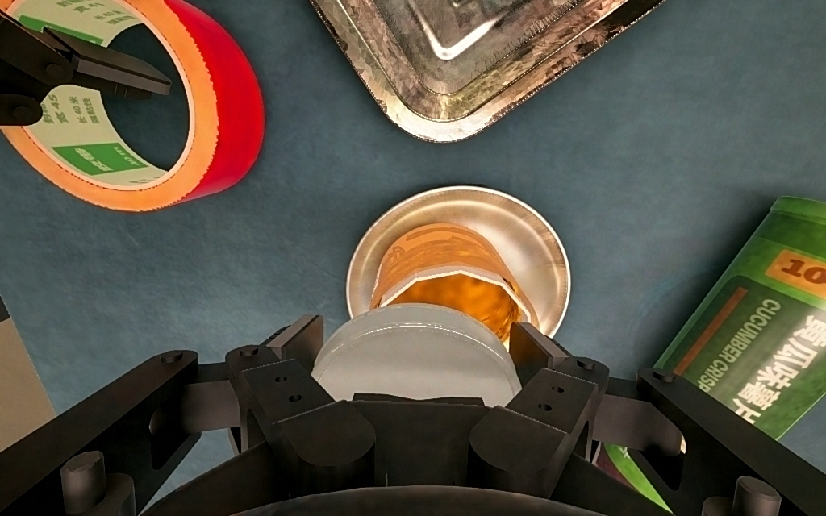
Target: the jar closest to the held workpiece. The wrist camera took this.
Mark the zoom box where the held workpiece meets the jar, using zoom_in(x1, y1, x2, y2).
zoom_in(240, 116, 640, 516)
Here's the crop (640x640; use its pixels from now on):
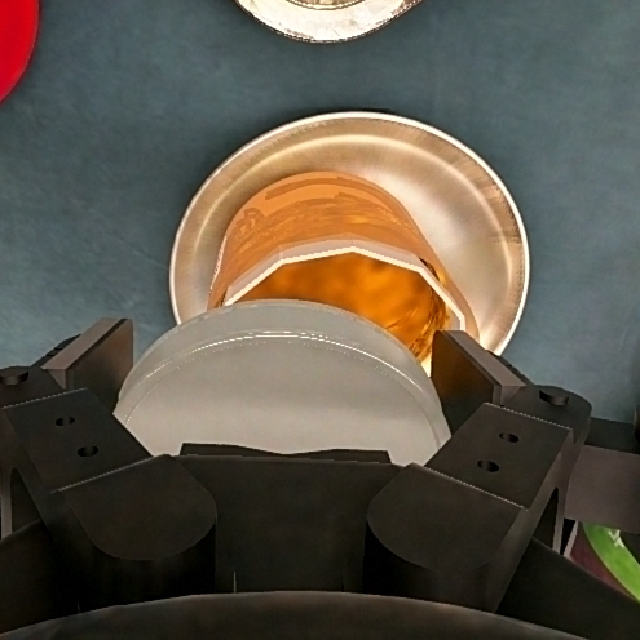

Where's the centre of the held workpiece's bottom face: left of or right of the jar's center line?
left

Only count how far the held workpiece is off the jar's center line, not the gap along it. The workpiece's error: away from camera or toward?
Away from the camera.

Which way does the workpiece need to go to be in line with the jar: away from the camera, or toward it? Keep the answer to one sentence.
It needs to go toward the camera.
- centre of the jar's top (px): [338, 367]
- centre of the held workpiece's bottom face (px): [278, 440]
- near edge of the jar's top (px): [333, 247]
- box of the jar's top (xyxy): [208, 248, 469, 467]
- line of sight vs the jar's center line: 37°
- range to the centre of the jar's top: 16.4 cm
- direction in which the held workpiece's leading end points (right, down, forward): [0.01, -0.38, 0.93]
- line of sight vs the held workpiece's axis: 44°

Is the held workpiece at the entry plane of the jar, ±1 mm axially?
no
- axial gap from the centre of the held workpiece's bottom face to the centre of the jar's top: 22.2 mm
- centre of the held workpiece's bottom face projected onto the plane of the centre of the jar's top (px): [278, 385]
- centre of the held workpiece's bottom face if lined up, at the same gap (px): [346, 420]
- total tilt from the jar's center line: 1°
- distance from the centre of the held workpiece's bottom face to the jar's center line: 18.8 mm
